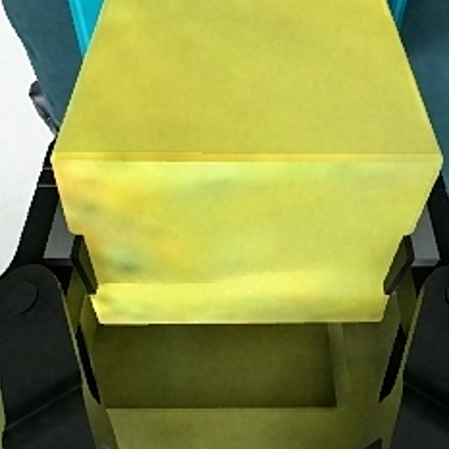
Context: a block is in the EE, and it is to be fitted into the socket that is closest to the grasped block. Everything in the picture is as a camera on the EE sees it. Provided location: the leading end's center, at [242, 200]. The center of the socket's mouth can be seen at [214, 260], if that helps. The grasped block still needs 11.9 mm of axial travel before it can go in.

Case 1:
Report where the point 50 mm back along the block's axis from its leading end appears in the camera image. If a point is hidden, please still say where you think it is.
[247, 87]

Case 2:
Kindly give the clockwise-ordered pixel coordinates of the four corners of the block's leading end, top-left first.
[142, 110], [343, 112], [381, 324], [98, 326]

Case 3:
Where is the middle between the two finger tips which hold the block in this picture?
[245, 126]

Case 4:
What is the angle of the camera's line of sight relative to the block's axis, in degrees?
32°

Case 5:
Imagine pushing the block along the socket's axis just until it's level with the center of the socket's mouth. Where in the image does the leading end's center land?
[242, 220]

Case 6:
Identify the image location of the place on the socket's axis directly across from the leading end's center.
[213, 240]

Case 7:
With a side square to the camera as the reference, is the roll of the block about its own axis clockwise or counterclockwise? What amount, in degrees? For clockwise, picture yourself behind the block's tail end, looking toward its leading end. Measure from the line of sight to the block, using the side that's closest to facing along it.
Counterclockwise, 2°

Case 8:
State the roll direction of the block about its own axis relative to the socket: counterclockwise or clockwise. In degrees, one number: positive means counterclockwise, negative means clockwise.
1

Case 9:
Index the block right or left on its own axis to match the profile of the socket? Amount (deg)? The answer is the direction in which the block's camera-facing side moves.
Left, 1°

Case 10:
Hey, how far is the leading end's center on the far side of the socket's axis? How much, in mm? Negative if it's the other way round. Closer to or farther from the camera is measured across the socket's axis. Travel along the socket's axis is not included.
12.3

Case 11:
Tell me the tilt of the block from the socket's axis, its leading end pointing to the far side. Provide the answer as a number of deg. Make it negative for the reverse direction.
-1
